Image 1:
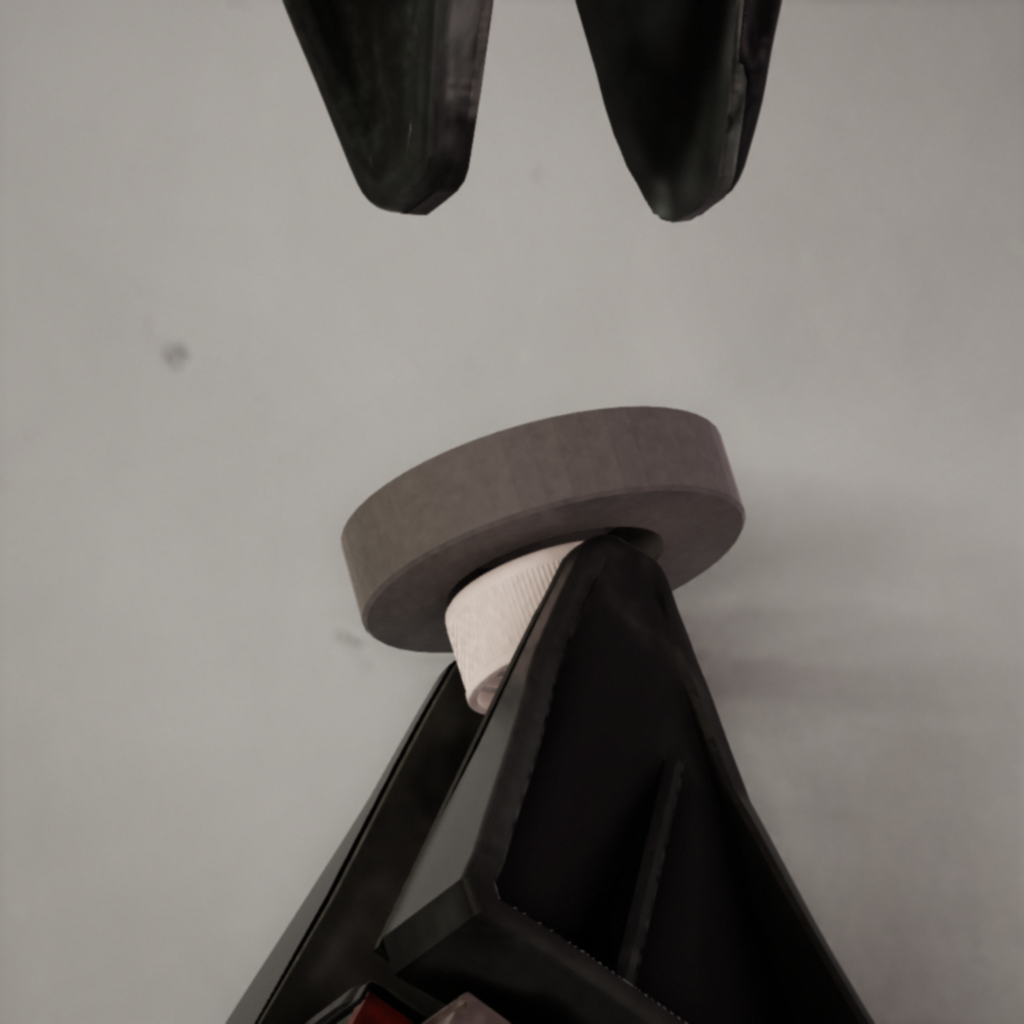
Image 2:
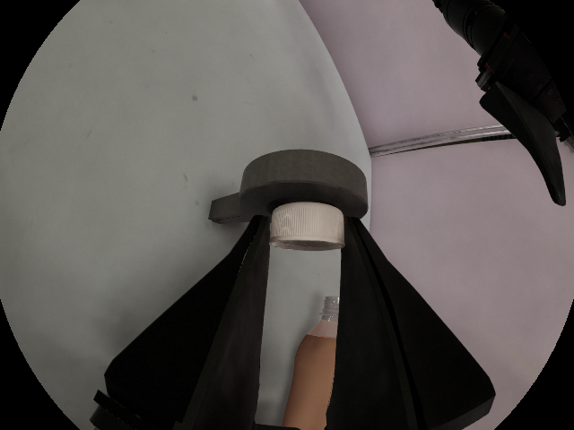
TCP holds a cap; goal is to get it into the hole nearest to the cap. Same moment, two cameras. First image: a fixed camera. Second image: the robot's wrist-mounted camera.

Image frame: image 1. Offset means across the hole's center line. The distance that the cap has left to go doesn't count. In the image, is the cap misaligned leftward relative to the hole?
Yes

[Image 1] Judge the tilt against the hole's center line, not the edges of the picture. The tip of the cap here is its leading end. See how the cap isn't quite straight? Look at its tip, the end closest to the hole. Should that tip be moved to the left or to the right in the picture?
Right

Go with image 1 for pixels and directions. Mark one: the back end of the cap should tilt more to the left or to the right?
left

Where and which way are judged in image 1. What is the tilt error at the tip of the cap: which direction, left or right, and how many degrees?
Left, 2°

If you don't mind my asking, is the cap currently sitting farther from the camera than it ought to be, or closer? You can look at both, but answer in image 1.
closer

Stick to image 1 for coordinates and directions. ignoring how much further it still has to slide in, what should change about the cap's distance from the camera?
make it farther
